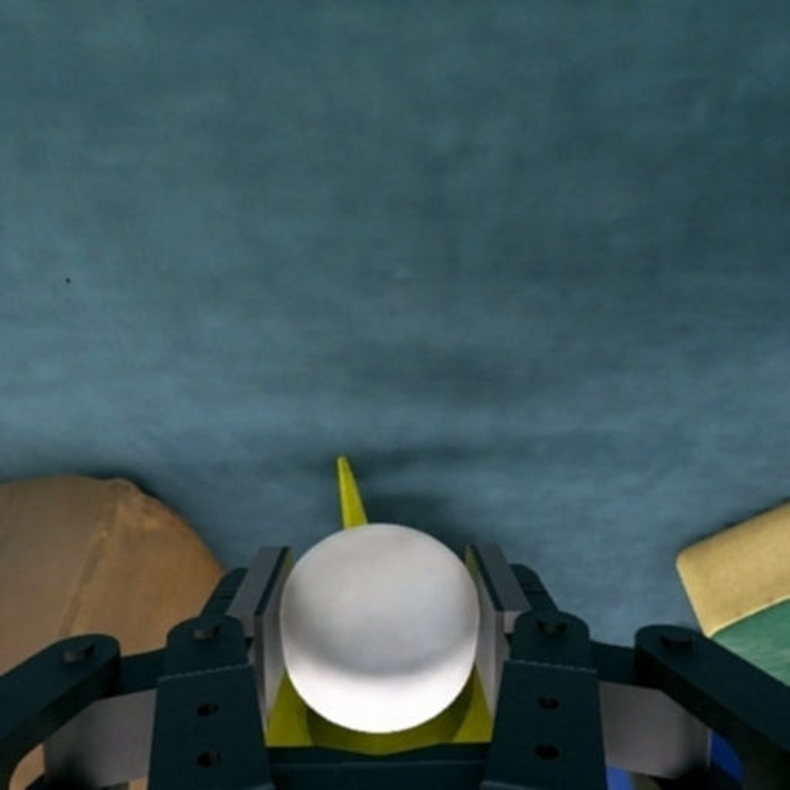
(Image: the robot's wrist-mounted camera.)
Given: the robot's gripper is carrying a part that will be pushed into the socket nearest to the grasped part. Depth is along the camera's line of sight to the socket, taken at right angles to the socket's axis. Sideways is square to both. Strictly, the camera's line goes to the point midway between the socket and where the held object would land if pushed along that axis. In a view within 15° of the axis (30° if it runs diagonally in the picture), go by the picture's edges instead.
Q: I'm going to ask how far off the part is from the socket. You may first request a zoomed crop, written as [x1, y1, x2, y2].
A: [250, 440, 600, 790]
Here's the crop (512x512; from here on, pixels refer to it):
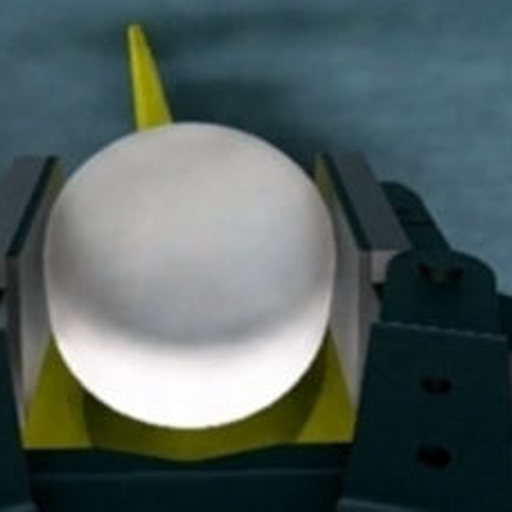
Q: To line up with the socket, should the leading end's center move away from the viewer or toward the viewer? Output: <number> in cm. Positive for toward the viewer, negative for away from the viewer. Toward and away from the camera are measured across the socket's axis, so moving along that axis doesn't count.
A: 0.1
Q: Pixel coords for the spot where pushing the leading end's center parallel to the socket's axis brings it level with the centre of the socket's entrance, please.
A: [212, 333]
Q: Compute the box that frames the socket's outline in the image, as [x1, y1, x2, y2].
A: [65, 228, 327, 497]
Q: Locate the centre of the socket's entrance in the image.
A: [194, 349]
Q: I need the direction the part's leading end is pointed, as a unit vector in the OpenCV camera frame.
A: [-0.02, 0.78, 0.62]
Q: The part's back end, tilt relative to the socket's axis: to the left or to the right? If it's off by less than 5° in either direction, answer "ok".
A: right
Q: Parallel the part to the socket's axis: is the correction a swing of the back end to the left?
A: yes
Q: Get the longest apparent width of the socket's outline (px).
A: 280
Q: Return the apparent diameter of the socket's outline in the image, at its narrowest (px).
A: 250
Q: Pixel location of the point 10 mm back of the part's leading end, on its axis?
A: [189, 247]
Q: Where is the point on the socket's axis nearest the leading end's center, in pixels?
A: [170, 303]
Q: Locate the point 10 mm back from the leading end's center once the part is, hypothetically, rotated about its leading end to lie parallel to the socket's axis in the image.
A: [173, 252]
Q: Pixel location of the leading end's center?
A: [189, 286]
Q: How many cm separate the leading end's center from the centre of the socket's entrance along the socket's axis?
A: 1.5 cm
